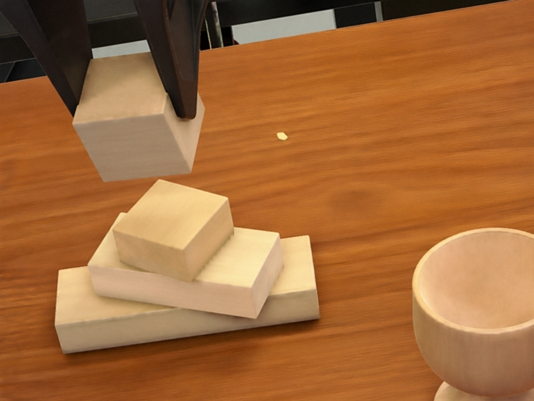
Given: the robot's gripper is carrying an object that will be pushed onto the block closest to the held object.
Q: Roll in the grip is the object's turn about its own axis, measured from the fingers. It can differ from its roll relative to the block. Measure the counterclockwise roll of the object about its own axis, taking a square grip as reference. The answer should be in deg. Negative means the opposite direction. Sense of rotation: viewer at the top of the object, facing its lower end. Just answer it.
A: -2
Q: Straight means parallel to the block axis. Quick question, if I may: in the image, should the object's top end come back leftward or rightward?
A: It should come back 10° rightward.
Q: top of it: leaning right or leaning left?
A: left
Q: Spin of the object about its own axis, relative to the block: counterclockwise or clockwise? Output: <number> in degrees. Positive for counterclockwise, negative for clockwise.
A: +21
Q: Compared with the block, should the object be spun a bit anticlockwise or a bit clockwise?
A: clockwise
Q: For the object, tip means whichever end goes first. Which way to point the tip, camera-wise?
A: Toward the camera.
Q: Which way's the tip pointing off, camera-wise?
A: Away from the camera.
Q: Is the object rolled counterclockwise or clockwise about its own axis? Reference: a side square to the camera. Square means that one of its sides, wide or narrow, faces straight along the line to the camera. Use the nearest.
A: clockwise
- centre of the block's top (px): [170, 212]
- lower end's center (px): [155, 145]
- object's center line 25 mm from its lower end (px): [128, 91]
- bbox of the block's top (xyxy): [110, 177, 229, 249]
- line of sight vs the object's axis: 48 degrees
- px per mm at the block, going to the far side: 1.8
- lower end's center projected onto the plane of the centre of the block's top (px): [170, 213]
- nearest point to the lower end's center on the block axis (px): [154, 144]
